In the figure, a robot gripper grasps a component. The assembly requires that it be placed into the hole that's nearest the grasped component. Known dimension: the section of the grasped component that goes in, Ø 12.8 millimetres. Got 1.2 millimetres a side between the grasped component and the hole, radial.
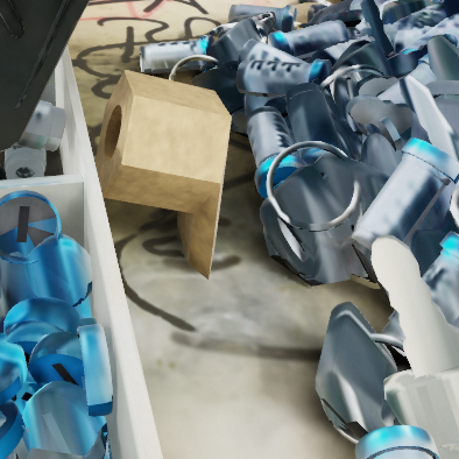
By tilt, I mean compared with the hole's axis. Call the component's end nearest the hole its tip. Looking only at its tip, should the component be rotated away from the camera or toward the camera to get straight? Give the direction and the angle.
Toward the camera, 3°
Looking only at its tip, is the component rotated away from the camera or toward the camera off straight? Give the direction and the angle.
Away from the camera, 3°
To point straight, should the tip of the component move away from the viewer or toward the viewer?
toward
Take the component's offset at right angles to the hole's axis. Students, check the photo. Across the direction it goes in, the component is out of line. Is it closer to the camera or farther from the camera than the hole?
Farther
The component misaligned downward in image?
Yes
